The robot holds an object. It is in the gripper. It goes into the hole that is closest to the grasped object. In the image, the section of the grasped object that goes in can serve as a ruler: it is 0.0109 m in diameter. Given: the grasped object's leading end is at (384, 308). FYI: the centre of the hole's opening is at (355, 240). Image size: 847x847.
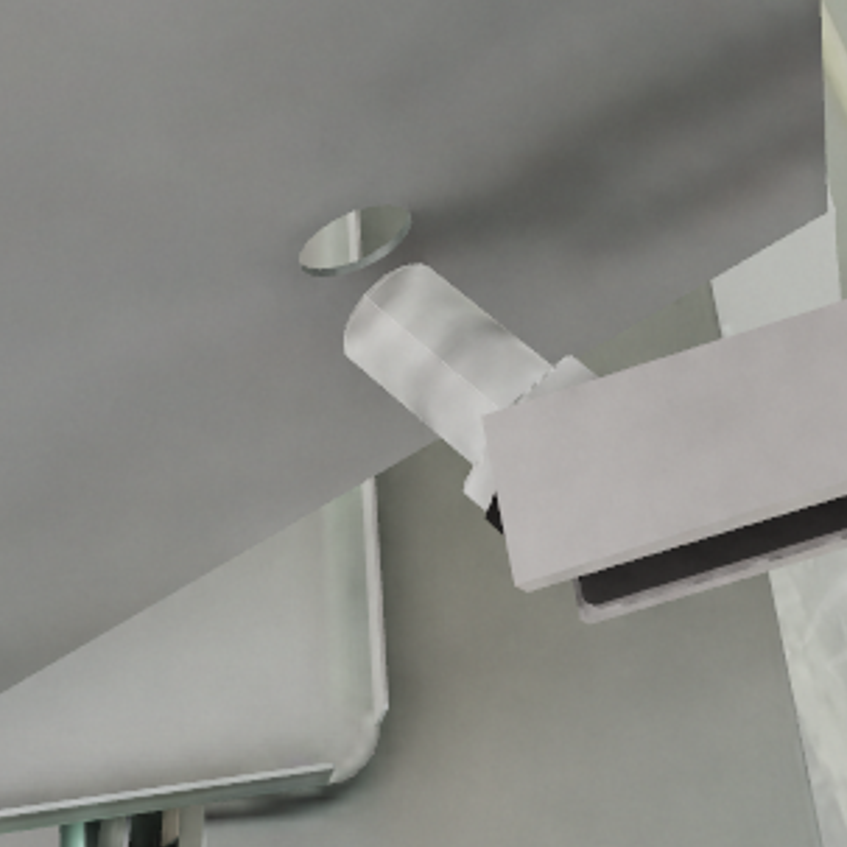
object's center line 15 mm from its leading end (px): (499, 403)
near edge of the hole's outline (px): (343, 214)
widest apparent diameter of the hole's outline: 121 px
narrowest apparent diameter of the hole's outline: 55 px
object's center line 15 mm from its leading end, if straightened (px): (451, 444)
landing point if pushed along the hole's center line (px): (352, 241)
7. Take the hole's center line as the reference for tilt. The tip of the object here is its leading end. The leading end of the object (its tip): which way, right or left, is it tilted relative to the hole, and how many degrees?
Left, 21°
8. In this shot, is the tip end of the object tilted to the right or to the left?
It's tilted to the left.
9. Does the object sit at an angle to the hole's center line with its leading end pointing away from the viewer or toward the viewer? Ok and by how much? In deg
away, 4 degrees
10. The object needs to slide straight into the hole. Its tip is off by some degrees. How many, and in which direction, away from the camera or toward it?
4 degrees, away from the camera.
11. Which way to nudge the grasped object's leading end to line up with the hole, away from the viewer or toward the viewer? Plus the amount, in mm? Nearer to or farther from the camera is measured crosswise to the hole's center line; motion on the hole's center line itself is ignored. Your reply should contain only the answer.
0 mm
